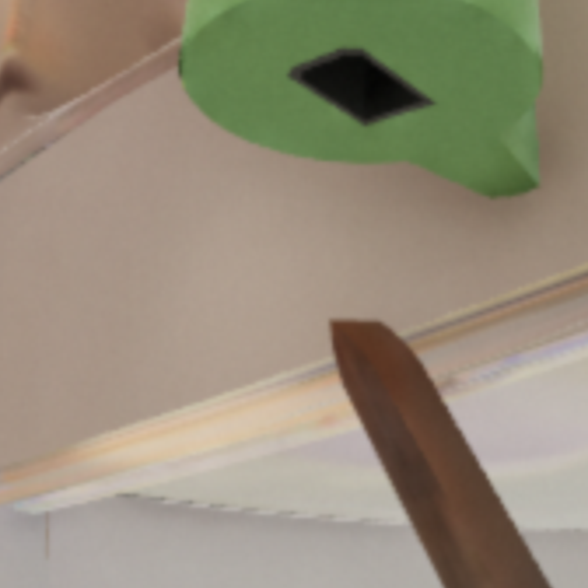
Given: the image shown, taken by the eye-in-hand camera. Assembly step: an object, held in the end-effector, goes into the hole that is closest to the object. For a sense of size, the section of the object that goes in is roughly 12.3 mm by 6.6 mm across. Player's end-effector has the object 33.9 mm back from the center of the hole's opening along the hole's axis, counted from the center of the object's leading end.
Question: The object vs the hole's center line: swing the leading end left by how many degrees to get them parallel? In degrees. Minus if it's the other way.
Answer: -27
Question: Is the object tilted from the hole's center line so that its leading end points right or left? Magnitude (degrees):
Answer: Left, 27°
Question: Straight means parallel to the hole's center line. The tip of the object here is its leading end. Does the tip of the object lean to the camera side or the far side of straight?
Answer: It leans to the far side, by 5°.
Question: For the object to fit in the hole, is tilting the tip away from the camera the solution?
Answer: No
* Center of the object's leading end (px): (353, 320)
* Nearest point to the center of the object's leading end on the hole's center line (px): (353, 320)
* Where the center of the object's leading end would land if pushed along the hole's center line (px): (360, 88)
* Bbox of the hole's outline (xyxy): [300, 55, 421, 119]
